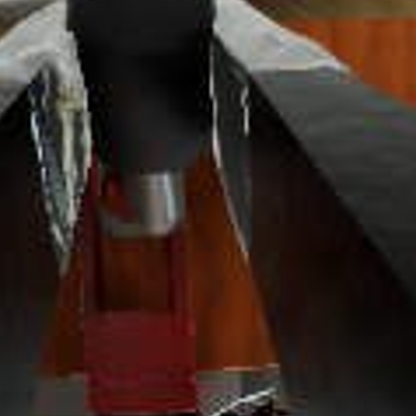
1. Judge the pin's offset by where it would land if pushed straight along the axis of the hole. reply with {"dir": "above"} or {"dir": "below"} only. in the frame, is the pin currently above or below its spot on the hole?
{"dir": "above"}

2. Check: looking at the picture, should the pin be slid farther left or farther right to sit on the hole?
Farther left

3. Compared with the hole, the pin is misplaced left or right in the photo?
Right

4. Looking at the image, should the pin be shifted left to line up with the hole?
Yes

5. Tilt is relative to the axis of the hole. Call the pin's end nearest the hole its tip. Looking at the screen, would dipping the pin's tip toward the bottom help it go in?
No

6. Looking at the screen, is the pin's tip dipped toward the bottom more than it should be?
Yes

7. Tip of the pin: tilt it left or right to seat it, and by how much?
Right by 5°
